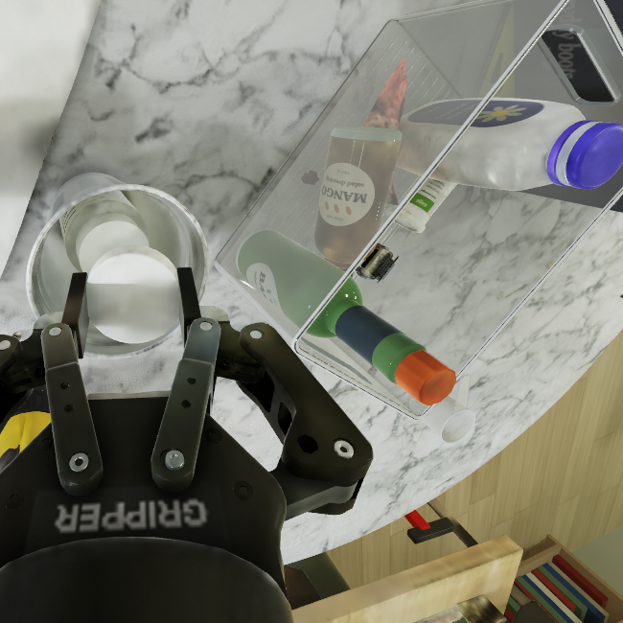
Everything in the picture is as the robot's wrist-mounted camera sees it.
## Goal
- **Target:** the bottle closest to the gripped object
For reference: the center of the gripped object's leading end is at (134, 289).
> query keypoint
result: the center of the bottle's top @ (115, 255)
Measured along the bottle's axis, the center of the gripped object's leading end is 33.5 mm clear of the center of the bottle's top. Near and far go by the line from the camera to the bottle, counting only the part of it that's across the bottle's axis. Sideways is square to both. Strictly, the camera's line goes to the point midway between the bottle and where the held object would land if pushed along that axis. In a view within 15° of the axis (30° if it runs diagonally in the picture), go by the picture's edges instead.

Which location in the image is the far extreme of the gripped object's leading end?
(152, 328)

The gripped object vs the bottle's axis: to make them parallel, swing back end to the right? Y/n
yes

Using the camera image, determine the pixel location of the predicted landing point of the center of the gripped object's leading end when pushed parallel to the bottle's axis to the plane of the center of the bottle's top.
(120, 263)

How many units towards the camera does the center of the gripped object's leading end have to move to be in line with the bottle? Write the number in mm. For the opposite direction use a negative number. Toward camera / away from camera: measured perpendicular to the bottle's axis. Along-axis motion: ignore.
+6

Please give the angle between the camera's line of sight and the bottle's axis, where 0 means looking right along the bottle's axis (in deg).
24.1

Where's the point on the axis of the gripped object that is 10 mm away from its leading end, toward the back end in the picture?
(133, 298)

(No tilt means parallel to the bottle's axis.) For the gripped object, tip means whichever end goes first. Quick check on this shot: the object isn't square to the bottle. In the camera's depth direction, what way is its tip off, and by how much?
Away from the camera, 9.1°

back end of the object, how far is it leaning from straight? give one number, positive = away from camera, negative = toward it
-9.1°
